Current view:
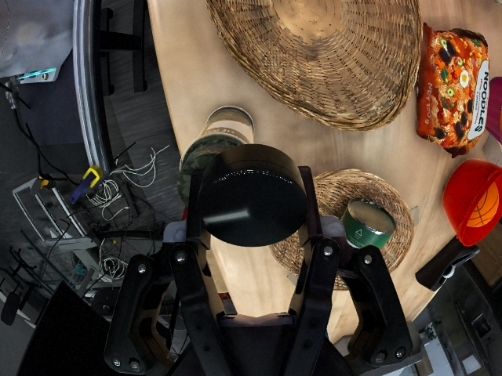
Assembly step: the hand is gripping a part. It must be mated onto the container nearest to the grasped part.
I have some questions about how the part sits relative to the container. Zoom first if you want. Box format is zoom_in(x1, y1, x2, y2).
zoom_in(140, 80, 360, 300)
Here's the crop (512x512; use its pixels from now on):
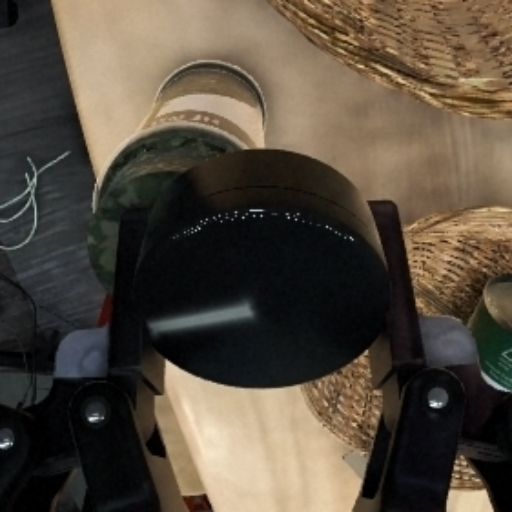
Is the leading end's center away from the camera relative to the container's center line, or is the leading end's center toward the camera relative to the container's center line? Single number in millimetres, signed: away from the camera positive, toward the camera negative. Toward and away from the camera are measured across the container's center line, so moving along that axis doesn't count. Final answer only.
-7.1
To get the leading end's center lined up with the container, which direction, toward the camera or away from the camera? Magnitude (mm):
away, 7.1 mm
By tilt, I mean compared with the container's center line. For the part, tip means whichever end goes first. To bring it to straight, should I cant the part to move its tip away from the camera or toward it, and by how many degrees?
Tip away from the camera, 9.1°
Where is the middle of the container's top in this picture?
(173, 254)
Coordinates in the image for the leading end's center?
(261, 249)
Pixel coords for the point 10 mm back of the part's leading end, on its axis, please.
(261, 281)
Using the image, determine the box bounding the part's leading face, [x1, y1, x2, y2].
[146, 148, 375, 326]
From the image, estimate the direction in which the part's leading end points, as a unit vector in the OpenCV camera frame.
[0.00, -0.64, 0.77]
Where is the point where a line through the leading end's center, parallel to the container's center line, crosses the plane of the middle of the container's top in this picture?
(260, 237)
